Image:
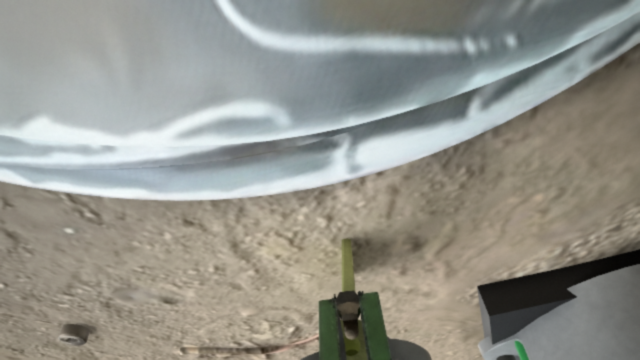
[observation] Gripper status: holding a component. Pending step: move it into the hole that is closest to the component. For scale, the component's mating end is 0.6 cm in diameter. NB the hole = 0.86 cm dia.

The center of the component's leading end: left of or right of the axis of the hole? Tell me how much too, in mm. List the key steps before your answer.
Leading end at (351, 333), hole at (350, 345)
Gap along the axis ≈ 2.5 mm
Pushed straight in, it lands at (352, 335)
Its miss has a component of 3.2 px right
Scale that way ≈ 2.35 px/mm
Offset = 3.2 / 2.35 = 1.4 mm
Final answer: right, 1.4 mm

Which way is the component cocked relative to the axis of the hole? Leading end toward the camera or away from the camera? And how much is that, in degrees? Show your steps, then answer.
If it were straight, the component would be seen about 24° from end-on
It's seen about 27° from end-on
Its back end leans 27 - 24 = 3° away from the camera, so its leading end points toward the camera
Final answer: toward, 3 deg

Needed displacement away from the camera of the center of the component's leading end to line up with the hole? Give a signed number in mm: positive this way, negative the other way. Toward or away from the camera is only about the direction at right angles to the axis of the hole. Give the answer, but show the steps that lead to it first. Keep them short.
Leading end at (351, 333), hole at (350, 345)
Gap along the axis ≈ 2.5 mm
Pushed straight in, it lands at (352, 335)
Its miss has a component of 9.6 px away from the camera
Scale that way ≈ 2.35 px/mm
Offset = 9.6 / 2.35 = 4.1 mm
Final answer: -4.1
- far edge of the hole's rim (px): (348, 335)
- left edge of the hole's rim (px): (340, 346)
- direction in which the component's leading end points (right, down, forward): [0.11, 0.74, 0.66]
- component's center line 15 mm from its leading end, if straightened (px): (349, 317)
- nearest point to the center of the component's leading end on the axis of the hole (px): (349, 343)
